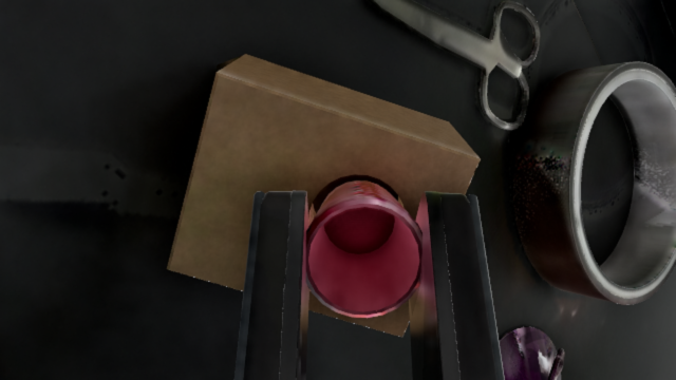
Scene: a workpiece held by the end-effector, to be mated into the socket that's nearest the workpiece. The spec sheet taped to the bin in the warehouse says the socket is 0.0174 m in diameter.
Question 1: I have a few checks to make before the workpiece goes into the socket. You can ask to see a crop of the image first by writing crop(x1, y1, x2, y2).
crop(230, 90, 500, 360)
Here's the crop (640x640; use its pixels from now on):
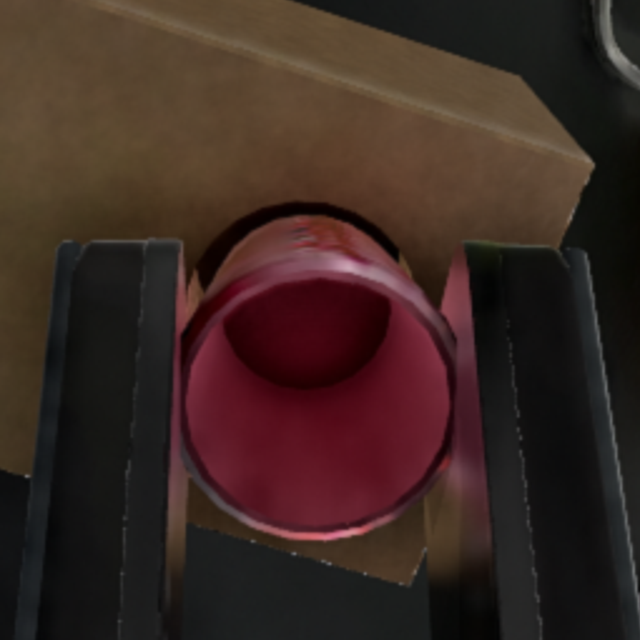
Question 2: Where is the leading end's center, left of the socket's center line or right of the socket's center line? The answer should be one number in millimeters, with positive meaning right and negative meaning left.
+0.4
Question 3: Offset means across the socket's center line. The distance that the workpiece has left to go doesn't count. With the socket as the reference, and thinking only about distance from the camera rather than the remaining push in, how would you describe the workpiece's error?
Closer to the camera than the target
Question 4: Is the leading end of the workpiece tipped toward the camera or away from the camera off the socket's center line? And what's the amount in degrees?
6° away
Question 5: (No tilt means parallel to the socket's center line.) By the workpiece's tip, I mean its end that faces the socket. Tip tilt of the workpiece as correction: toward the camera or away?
As correction, the tip should be tilted 6° toward the camera.
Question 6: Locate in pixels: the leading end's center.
(305, 302)
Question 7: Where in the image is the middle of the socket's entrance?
(301, 310)
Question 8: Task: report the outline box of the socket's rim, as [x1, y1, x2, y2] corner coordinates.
[186, 201, 416, 413]
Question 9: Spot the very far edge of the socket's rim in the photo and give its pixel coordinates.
(308, 413)
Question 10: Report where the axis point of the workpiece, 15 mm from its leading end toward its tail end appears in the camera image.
(314, 373)
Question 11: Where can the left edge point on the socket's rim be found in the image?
(185, 318)
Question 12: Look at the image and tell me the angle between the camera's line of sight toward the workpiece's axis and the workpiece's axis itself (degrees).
17
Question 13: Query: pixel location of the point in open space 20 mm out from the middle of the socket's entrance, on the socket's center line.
(310, 436)
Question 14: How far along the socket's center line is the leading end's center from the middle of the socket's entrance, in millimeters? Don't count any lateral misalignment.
5.3 mm
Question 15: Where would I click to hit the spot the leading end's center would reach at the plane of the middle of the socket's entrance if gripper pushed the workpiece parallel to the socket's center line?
(303, 275)
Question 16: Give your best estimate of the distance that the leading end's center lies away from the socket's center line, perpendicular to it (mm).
2.9
